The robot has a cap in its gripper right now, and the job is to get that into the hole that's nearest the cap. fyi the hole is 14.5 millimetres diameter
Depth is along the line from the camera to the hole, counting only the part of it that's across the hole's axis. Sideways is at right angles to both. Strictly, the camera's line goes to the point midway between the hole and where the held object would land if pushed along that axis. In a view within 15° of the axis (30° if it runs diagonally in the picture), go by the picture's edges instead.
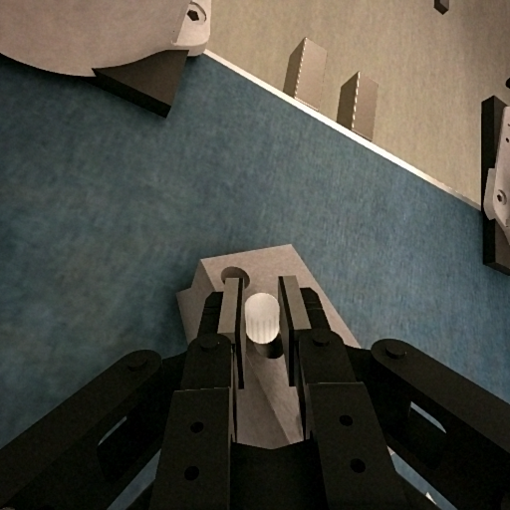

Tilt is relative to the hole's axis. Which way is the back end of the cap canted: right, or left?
It's canted left.
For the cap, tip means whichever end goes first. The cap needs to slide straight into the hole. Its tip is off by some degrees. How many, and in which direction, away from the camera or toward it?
11 degrees, away from the camera.
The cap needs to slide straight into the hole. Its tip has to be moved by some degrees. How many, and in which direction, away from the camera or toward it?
11 degrees, toward the camera.
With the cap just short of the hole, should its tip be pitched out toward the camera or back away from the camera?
Out toward the camera
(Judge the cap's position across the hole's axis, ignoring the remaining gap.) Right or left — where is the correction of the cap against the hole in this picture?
Right
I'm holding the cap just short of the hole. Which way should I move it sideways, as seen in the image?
Right.
